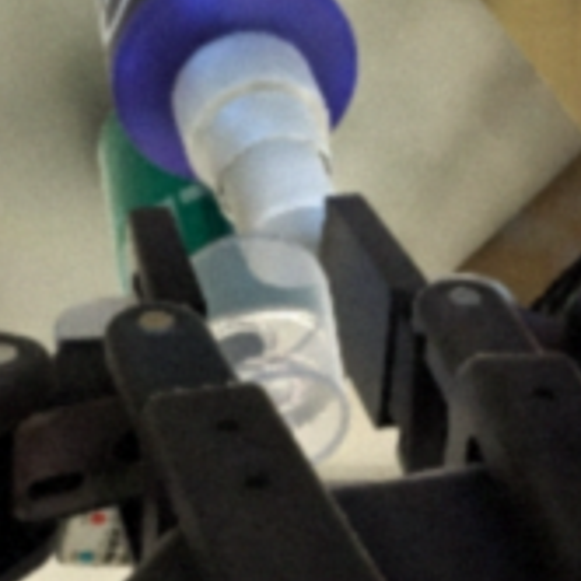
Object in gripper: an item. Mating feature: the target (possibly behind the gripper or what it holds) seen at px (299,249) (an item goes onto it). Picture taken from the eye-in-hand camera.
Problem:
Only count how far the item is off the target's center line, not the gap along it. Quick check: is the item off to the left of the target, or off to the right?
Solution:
It's off to the left.

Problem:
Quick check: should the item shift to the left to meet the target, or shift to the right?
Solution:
It should shift to the right.

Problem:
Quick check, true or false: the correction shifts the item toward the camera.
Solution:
True

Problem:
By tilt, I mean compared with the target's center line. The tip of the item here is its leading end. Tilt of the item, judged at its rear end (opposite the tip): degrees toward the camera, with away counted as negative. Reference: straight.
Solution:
11°

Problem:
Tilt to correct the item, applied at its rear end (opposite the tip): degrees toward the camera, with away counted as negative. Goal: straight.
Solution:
-11°

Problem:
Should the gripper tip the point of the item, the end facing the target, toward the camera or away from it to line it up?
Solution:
Toward the camera
